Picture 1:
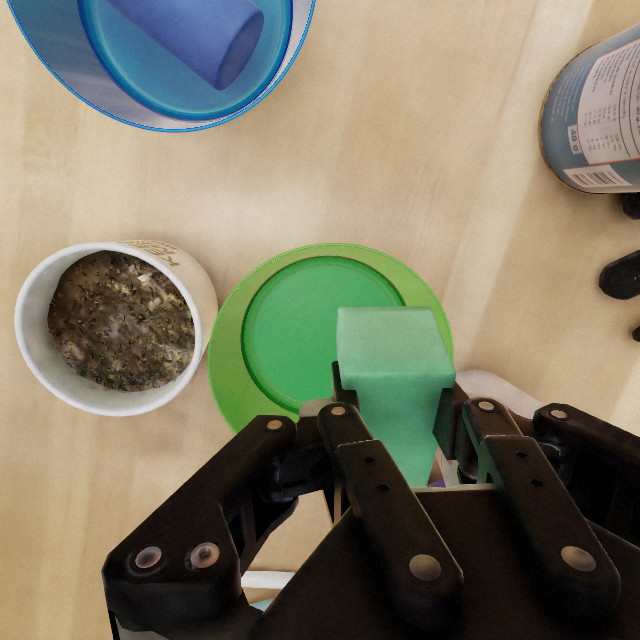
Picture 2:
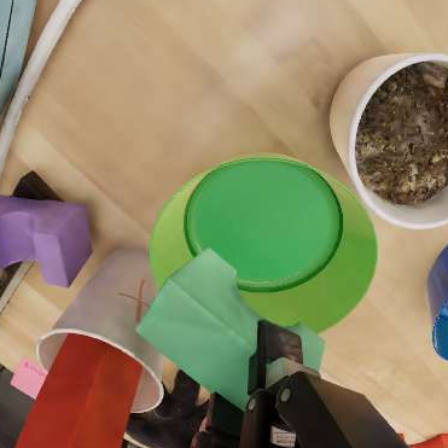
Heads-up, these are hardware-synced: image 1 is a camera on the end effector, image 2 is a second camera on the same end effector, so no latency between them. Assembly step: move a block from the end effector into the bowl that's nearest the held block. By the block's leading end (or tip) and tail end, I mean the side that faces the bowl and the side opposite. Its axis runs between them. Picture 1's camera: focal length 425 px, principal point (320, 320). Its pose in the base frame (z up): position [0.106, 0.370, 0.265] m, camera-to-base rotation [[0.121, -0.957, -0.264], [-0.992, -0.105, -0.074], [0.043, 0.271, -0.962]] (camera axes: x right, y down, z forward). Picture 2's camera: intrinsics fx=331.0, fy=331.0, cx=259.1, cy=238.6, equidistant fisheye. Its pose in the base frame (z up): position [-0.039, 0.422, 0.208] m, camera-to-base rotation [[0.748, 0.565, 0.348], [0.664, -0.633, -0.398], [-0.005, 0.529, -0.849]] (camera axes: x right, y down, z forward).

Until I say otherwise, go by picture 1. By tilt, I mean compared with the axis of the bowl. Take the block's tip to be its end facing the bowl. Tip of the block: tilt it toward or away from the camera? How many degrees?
Away, 20°

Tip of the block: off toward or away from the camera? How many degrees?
Toward, 20°

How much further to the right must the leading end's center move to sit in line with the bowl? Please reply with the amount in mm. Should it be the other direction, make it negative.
-18.9

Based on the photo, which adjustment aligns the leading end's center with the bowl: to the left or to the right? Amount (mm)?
Left, 18.9 mm

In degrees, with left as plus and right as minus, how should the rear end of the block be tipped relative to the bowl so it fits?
-7°
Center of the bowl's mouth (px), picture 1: (332, 367)
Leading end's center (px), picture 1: (376, 373)
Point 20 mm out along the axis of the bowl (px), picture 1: (335, 385)
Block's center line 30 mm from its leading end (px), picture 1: (386, 427)
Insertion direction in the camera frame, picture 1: [-0.04, -0.27, 0.96]
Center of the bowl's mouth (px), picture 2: (263, 271)
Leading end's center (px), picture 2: (247, 318)
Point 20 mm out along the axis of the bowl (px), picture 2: (263, 298)
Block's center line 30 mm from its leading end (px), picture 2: (225, 352)
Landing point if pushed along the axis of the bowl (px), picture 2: (248, 297)
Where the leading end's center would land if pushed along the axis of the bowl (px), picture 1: (371, 360)
